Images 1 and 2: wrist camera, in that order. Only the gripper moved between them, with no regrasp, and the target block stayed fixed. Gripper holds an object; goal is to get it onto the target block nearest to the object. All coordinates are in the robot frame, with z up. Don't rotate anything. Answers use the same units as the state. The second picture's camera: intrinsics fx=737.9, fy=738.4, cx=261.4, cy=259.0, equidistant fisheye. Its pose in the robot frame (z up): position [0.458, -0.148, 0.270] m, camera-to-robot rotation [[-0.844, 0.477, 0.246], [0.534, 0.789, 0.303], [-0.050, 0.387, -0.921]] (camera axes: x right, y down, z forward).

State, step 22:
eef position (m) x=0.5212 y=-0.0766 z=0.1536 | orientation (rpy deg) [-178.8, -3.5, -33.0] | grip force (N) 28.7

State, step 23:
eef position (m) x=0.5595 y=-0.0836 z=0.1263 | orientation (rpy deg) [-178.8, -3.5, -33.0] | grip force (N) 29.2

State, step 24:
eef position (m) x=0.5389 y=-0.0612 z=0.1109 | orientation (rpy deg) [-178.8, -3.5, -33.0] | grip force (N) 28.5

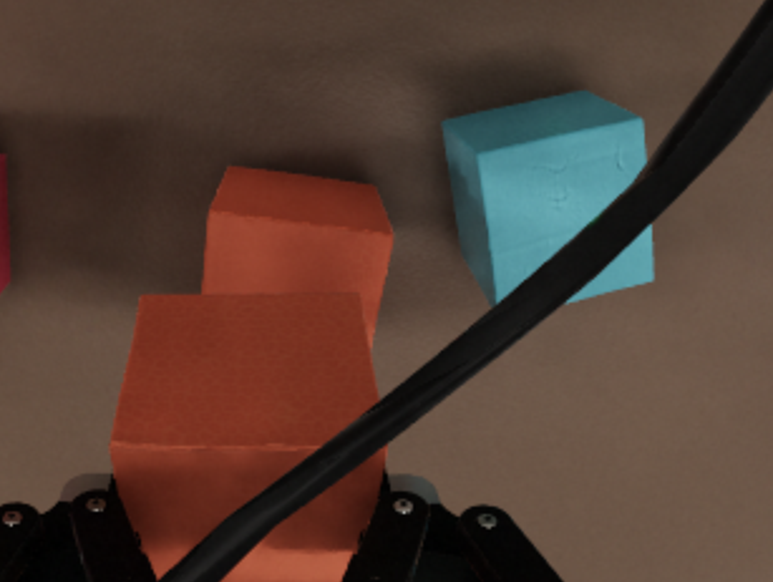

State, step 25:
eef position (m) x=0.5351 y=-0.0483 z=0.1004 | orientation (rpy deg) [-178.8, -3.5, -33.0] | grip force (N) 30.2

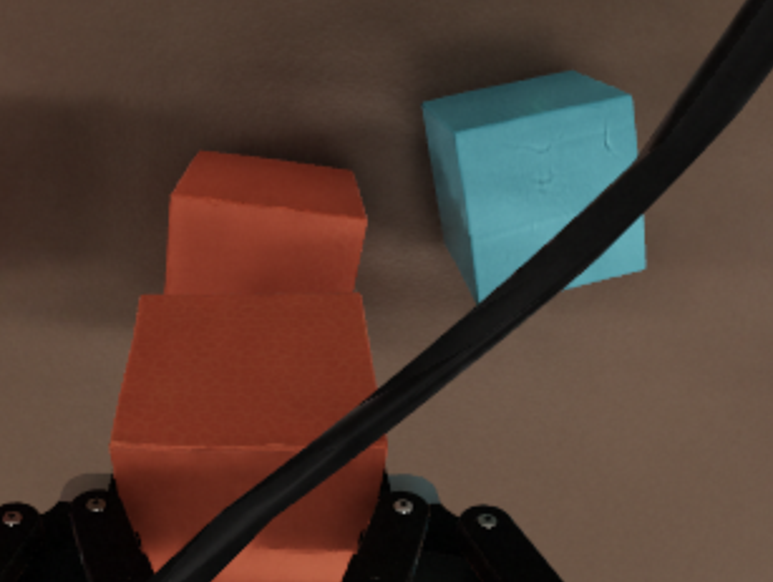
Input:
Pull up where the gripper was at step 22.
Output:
x=0.5212 y=-0.0766 z=0.1536
